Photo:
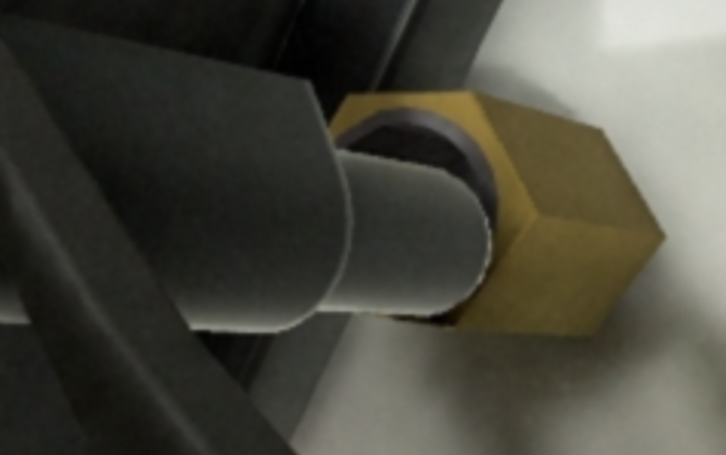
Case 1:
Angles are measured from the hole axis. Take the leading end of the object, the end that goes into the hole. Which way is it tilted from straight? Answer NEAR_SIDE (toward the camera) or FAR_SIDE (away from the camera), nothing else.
NEAR_SIDE
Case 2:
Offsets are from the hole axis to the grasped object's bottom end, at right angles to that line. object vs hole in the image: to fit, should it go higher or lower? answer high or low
high
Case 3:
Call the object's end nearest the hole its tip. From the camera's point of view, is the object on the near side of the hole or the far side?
The near side.
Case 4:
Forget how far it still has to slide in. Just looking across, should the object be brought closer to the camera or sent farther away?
farther away
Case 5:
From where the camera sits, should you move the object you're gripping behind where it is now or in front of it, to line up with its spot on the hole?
Behind
